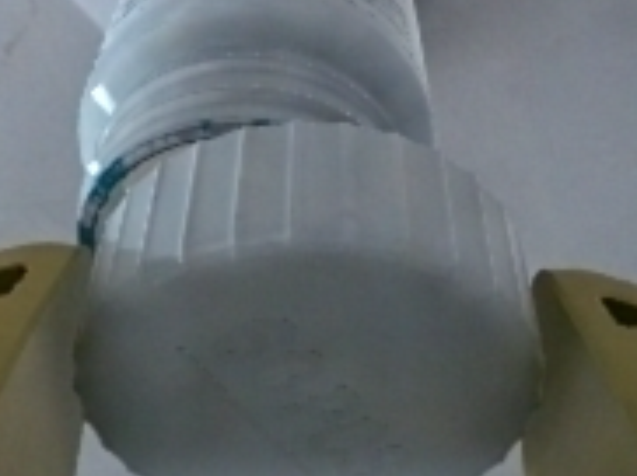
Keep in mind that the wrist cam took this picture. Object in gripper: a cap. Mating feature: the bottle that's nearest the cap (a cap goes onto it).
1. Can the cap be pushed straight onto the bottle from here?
No. Tilt the cap's tail end 2.5° toward the camera, pivoting on its leading end. Shift the cap 7 mm left and 3 mm away from the camera. Then push it straight on.
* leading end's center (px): (310, 290)
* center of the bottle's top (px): (243, 262)
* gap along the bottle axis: 7 mm
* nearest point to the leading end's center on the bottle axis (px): (238, 307)
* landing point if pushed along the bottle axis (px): (311, 245)
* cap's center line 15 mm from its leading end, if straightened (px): (306, 404)
